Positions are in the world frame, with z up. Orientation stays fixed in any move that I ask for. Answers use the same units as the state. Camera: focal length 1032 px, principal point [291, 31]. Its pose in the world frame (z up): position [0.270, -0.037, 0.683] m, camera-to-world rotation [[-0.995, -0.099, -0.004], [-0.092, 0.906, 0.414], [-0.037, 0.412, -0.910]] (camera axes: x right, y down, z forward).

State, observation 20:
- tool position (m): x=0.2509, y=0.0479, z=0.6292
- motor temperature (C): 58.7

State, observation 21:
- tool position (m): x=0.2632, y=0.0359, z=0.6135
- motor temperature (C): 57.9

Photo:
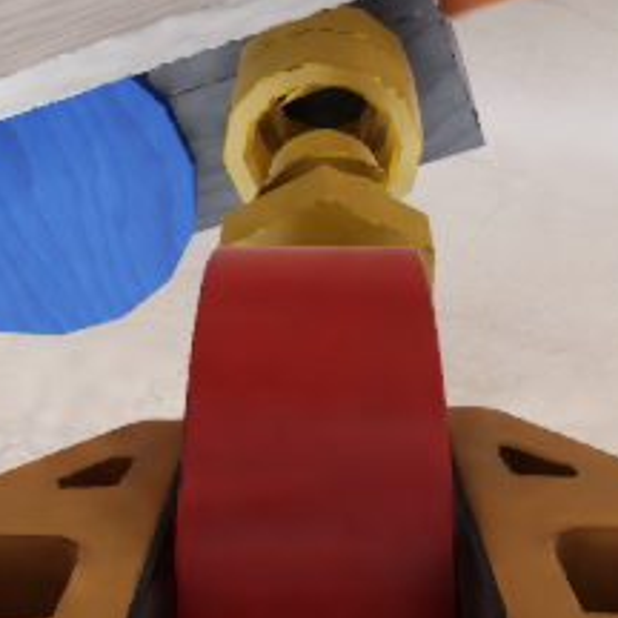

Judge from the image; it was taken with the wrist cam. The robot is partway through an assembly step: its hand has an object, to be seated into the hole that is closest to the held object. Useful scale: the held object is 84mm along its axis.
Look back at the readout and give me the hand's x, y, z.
x=0.2632, y=0.0359, z=0.6135
